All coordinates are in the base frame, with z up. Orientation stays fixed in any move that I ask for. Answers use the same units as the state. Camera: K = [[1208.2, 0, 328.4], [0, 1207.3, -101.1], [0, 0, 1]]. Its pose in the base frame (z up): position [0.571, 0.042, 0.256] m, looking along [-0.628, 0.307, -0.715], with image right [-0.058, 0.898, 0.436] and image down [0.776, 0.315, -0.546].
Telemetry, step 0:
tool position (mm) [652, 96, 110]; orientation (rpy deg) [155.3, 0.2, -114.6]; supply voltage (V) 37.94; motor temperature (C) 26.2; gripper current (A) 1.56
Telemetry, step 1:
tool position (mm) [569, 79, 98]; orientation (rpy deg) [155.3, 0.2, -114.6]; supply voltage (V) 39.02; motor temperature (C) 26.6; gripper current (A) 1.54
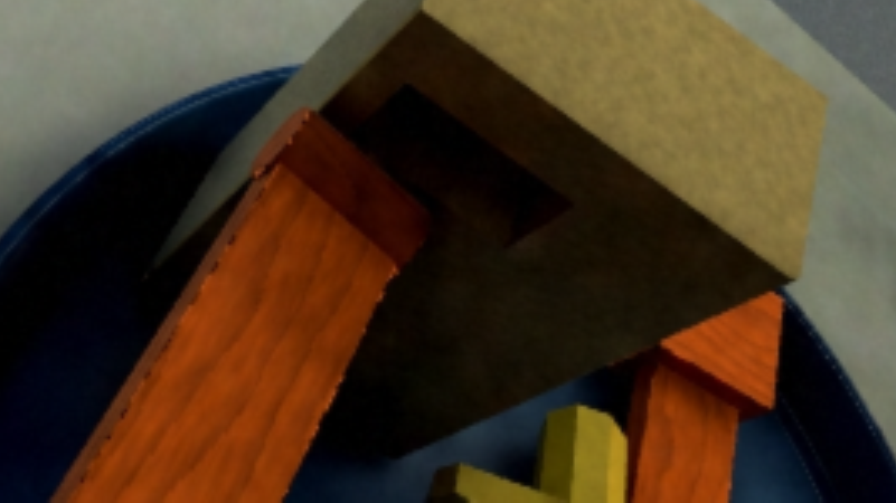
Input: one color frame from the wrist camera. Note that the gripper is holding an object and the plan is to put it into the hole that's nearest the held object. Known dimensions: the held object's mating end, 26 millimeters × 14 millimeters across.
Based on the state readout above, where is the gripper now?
[569, 79, 98]
